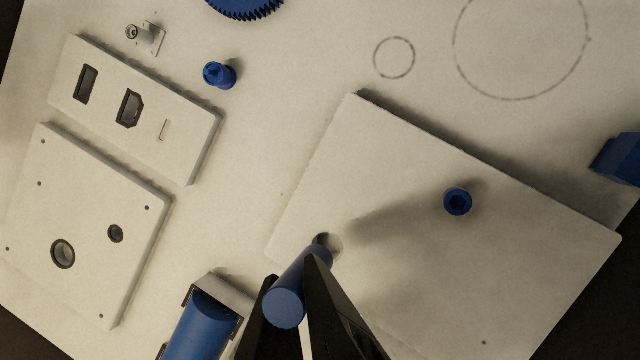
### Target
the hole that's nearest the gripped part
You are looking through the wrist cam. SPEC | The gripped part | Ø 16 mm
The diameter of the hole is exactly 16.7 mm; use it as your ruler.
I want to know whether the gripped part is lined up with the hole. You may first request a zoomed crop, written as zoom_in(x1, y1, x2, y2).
zoom_in(210, 200, 360, 350)
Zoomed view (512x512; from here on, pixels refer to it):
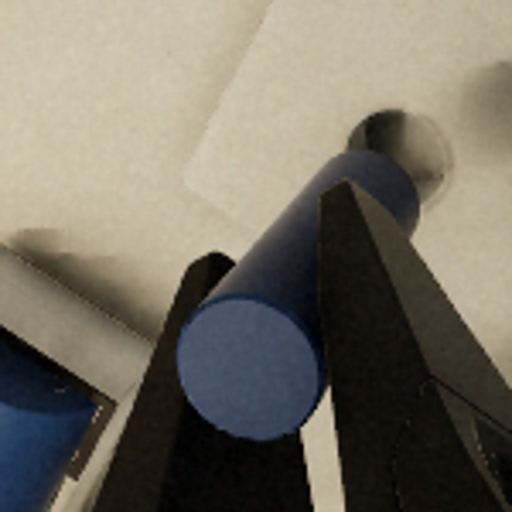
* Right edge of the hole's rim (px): (445, 163)
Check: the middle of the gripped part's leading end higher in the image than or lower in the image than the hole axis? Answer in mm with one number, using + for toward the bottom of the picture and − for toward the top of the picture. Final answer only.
-2.7
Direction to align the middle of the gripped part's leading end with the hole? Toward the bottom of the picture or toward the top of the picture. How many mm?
Down, 2.7 mm
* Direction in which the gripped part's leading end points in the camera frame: [0.24, -0.13, 0.96]
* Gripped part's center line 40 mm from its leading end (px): (275, 329)
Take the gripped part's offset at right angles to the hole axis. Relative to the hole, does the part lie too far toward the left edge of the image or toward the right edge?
It lies too far toward the right edge.
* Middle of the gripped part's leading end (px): (365, 203)
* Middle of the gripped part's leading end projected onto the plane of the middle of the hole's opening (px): (406, 144)
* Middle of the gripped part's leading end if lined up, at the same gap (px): (352, 220)
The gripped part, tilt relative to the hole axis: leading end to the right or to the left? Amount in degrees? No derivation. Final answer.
0°
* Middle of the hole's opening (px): (395, 160)
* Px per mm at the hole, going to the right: 5.9
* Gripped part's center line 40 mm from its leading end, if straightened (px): (278, 326)
